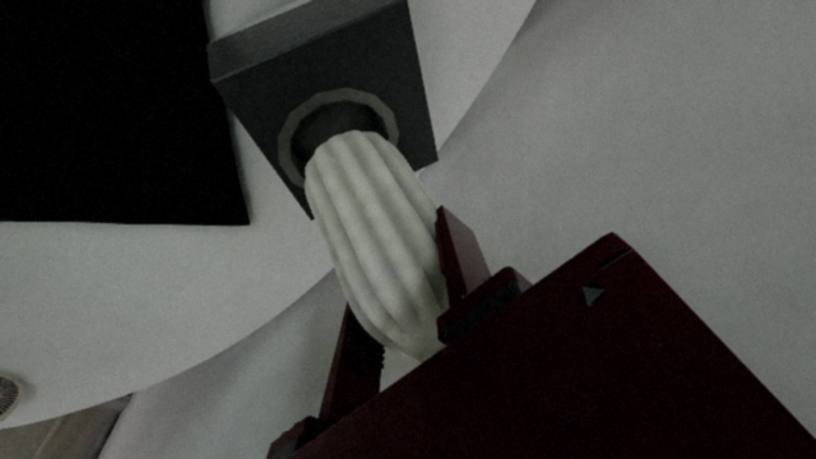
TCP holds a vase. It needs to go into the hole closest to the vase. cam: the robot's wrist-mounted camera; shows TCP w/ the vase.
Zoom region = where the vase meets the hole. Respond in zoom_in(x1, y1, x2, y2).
zoom_in(190, 0, 570, 380)
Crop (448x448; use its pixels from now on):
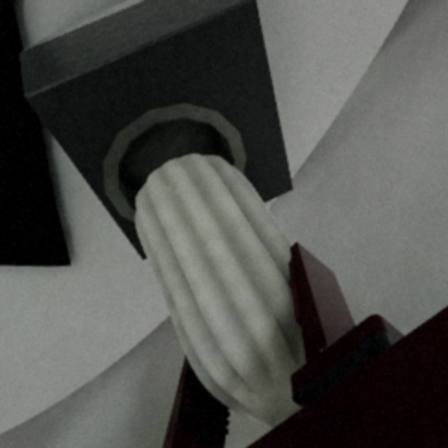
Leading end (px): [184, 190]
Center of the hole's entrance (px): [178, 174]
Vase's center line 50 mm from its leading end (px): [225, 266]
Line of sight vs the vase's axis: 48 deg
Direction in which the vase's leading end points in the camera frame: [-0.45, -0.76, 0.46]
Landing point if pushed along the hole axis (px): [180, 182]
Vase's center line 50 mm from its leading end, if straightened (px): [216, 258]
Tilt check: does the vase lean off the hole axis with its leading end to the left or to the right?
Left
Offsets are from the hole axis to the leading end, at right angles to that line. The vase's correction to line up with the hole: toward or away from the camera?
Toward
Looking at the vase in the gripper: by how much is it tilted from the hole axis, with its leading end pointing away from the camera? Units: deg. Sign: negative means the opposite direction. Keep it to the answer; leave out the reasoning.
-9
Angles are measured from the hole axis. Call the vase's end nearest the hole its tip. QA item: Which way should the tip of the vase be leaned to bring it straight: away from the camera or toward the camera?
The tip should be leaned 9° away from the camera.
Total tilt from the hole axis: 10 deg
